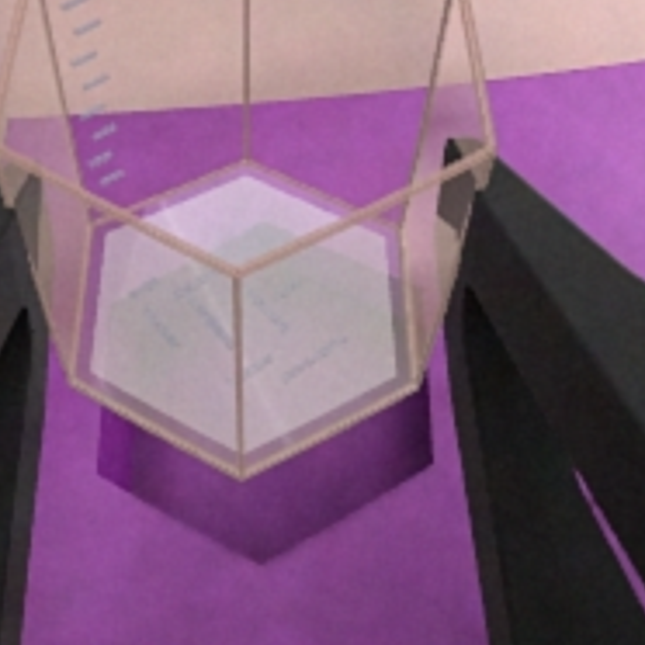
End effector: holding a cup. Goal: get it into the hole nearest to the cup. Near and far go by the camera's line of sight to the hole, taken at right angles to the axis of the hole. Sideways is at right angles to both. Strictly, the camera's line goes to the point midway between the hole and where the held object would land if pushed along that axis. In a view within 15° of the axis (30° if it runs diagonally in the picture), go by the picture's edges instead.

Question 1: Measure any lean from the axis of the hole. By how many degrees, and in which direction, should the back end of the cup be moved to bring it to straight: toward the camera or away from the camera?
4°, toward the camera
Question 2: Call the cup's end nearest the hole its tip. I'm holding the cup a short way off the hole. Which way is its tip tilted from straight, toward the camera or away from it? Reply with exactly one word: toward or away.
toward
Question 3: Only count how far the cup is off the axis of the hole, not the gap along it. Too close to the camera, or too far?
Too far.
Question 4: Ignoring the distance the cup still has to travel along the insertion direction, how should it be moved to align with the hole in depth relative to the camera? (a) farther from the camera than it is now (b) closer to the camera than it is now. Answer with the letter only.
b
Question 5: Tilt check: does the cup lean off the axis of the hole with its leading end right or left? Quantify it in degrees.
left, 13°
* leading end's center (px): (244, 309)
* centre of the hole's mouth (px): (262, 384)
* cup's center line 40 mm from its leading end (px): (242, 73)
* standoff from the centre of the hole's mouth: 11.9 mm
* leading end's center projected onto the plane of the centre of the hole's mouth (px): (262, 344)
